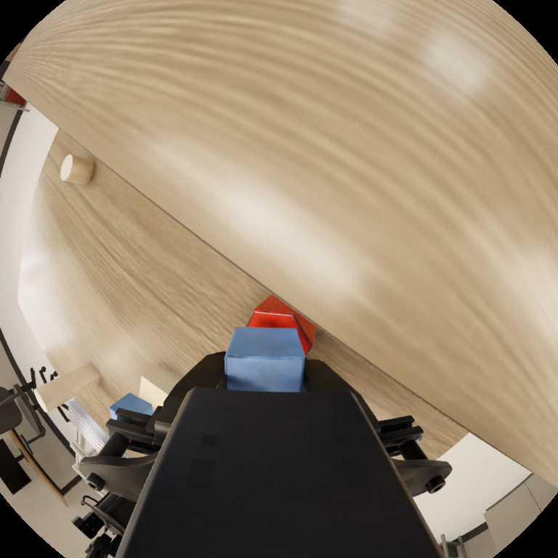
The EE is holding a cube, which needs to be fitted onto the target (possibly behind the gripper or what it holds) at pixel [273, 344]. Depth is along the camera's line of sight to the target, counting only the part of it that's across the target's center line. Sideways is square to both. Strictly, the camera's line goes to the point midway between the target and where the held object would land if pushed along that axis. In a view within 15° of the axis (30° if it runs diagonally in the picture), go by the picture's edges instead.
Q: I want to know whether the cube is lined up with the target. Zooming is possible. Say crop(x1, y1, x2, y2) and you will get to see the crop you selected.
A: crop(190, 260, 350, 420)
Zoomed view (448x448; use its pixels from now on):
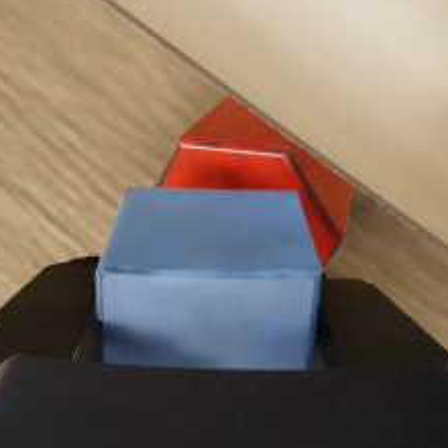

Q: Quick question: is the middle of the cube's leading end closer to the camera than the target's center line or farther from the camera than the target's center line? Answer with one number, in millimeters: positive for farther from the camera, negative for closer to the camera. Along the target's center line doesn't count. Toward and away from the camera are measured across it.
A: -1.5

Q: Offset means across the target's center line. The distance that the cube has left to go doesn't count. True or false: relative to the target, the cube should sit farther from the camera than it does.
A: True

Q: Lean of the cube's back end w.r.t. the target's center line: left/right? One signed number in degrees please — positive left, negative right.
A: -13

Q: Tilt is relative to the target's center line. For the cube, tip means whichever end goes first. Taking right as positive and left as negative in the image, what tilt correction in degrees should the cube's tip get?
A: 13°
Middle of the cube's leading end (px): (207, 270)
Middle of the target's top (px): (231, 236)
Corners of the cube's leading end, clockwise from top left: (123, 183), (297, 189), (284, 344), (126, 340)
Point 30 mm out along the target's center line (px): (187, 311)
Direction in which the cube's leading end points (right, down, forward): [-0.05, -0.15, 0.99]
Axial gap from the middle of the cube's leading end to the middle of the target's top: 18.3 mm
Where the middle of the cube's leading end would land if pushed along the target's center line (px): (232, 229)
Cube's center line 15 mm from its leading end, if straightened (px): (181, 312)
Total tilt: 15°
